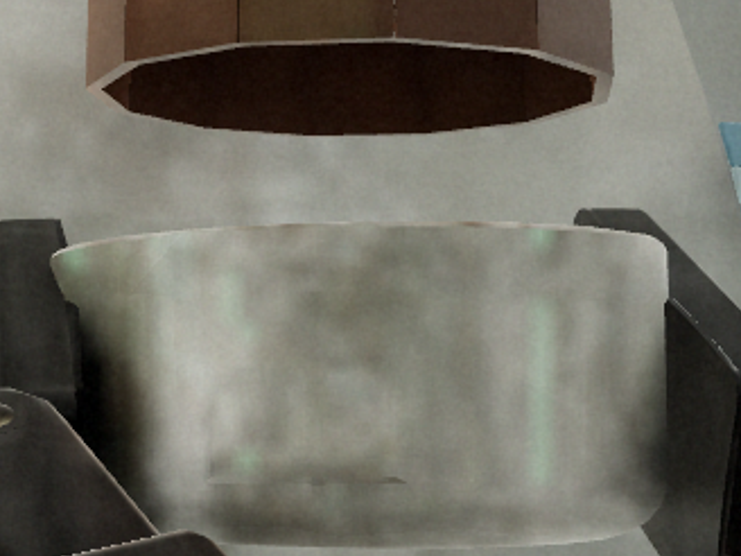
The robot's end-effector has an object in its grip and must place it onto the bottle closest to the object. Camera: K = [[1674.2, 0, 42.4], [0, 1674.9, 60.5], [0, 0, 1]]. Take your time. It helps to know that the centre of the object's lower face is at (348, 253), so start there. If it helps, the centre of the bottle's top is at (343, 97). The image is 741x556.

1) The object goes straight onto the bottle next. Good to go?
Yes. It's lined up and straight, so guide it straight on.
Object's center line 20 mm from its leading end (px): (357, 480)
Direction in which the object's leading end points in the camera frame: [0.00, -0.98, 0.20]
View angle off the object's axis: 85°
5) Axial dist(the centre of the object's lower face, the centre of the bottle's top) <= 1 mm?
No
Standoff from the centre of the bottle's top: 0.0144 m
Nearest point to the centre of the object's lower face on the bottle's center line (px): (345, 253)
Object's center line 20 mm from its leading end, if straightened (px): (349, 480)
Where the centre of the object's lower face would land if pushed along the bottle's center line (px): (346, 97)
